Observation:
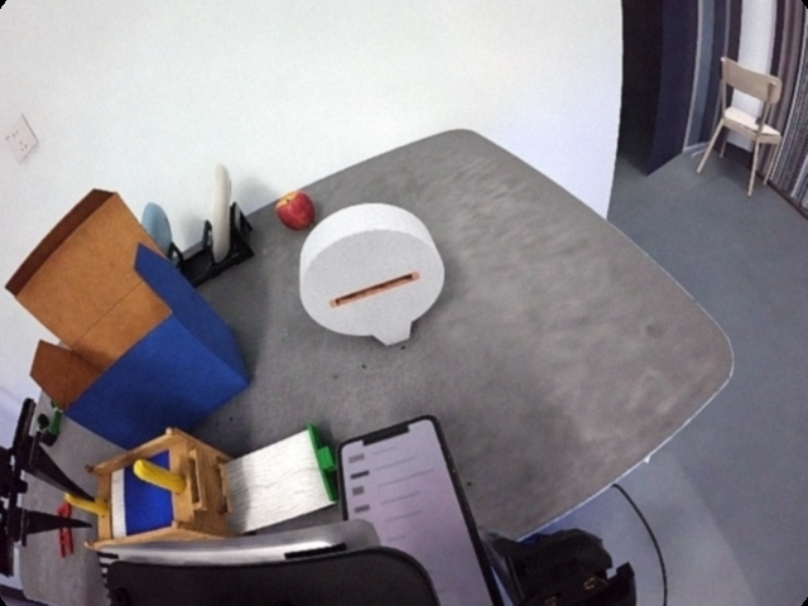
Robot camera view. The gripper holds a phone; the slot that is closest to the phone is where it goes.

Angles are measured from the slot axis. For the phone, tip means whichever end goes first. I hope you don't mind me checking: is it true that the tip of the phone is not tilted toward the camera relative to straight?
Yes
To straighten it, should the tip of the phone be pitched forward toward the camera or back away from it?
The tip should be pitched forward toward the camera.
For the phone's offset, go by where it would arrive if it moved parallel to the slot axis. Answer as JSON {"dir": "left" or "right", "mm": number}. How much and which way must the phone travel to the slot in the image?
{"dir": "right", "mm": 15}
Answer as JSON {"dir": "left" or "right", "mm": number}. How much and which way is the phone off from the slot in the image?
{"dir": "left", "mm": 15}
